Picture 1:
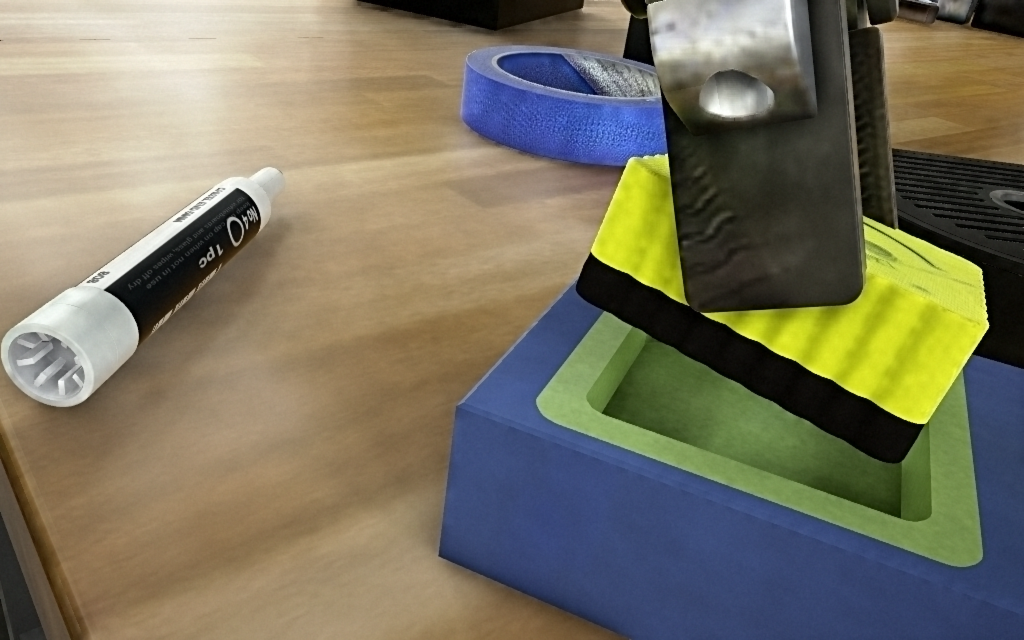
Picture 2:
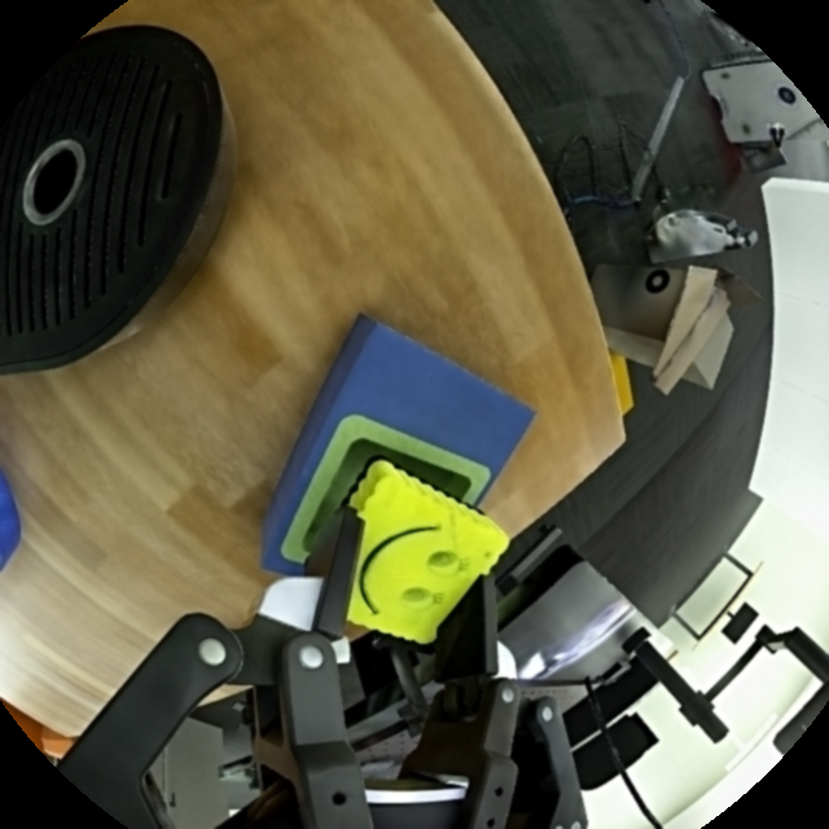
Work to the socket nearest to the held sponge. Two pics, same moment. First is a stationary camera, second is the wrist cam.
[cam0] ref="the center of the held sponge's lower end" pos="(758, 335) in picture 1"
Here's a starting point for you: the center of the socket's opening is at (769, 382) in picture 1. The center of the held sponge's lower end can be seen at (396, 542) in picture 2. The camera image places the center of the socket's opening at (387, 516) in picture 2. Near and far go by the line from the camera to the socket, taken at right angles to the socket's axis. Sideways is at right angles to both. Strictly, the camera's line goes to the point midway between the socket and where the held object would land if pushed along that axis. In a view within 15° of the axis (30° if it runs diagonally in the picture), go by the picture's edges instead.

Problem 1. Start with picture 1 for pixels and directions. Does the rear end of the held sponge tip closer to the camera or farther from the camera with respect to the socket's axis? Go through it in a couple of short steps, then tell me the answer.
If it were straight, the held sponge would be seen about 64° from end-on
It's seen about 73° from end-on
Its rear end leans 73 - 64 = 9° farther from the camera, so its leading end points closer to the camera
Answer: Farther
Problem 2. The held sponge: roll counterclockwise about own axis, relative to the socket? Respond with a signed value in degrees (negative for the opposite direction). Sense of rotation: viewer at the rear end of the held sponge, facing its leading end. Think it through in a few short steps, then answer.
Across its leading end, its midline runs from (624, 266) to (910, 414)
Matched to the socket, that would run from (618, 269) to (910, 407)
So it's rolled about 7° clockwise
Answer: -7
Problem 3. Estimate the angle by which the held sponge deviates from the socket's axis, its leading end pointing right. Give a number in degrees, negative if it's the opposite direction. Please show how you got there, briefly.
Leading end at (758, 335)
10 mm back along its center line: (786, 282)
If it were straight, that would be at (775, 281)
The difference has a component of 10.8 px right
At about 6.6 px/mm, that's 10.8 / 6.6 = 1.6 mm
Its rear end leans asin(1.6 / 10) = 9° that way, so its leading end points left
Answer: -9
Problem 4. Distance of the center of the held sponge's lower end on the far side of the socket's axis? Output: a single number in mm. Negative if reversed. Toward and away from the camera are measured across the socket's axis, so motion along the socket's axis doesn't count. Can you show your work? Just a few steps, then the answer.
Picture 1: leading end at (758, 335), socket at (769, 382)
Picture 2: leading end at (396, 542), socket at (387, 516)
Let g be the gap along the axis, d the offset away from picture 1's camera, and s the offset to the right in picture 1
s ≈ -4.0 mm
In picture 1 it looks 6.6 mm out along the axis: 0.88 g + 0.48 d + 0.01 s = 6.6
In picture 2 it looks 9.8 mm out along the axis: 0.66 g - 0.53 d - 0.53 s = 9.8
Solving: g = 9.2 mm, d = -3.0 mm
Answer: -3.0
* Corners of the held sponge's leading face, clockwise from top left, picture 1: (564, 292), (668, 247), (917, 371), (899, 475)
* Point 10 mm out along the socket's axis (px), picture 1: (786, 331)
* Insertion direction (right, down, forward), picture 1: [-0.13, 0.87, 0.48]
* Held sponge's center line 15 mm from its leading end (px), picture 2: (406, 564)
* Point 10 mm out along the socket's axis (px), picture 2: (394, 533)
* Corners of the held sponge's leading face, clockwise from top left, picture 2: (373, 449), (487, 512), (414, 611), (300, 566)
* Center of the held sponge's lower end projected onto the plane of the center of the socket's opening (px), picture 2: (389, 526)
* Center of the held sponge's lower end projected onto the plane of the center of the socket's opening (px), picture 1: (743, 382)
